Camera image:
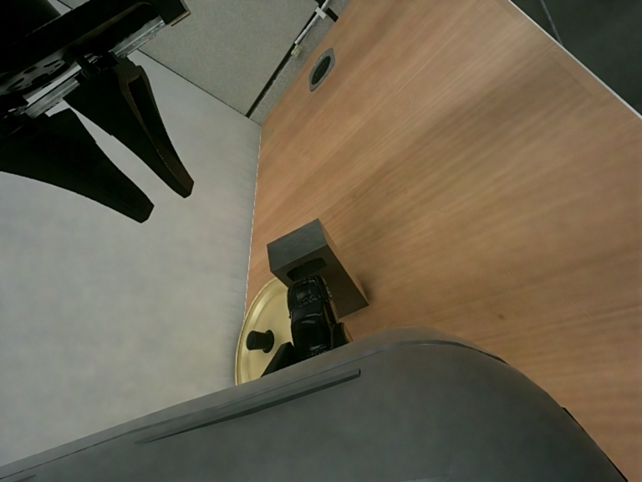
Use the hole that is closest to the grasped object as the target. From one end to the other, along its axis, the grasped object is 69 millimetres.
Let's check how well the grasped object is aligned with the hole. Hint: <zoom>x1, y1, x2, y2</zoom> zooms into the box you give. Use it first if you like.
<zoom>230, 220, 380, 370</zoom>
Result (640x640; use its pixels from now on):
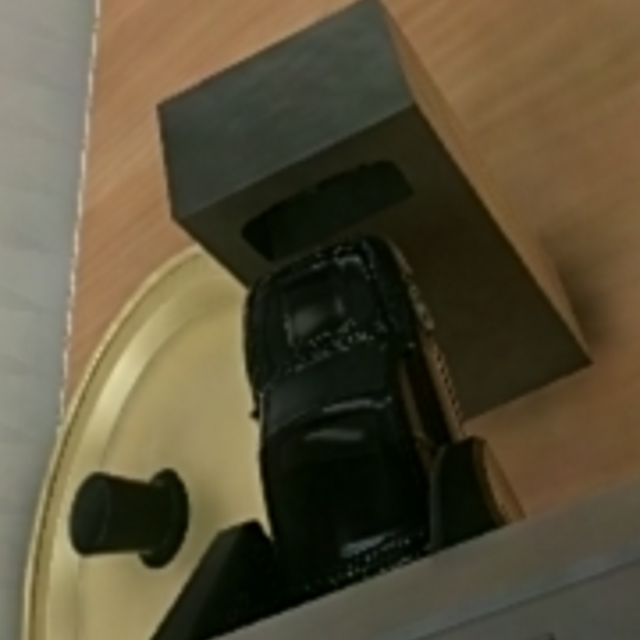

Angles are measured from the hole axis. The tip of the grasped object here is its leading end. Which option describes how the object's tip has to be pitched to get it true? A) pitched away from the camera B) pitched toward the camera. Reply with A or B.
A

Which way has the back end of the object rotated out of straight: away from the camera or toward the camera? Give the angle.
Away from the camera, 8°

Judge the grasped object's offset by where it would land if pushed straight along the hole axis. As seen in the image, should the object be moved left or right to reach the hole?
Right

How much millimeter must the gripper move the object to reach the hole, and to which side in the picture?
3.4 mm to the right

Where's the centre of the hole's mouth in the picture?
[325, 209]

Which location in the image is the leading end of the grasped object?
[315, 257]

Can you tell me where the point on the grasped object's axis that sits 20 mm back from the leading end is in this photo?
[344, 371]

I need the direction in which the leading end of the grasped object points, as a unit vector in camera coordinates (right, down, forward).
[-0.25, -0.78, 0.58]

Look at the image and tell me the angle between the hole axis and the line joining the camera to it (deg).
51

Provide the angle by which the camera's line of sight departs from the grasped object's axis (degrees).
61

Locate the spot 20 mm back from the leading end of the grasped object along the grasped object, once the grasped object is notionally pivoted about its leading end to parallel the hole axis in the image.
[340, 363]

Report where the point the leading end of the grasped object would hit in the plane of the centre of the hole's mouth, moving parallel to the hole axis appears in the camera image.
[305, 214]
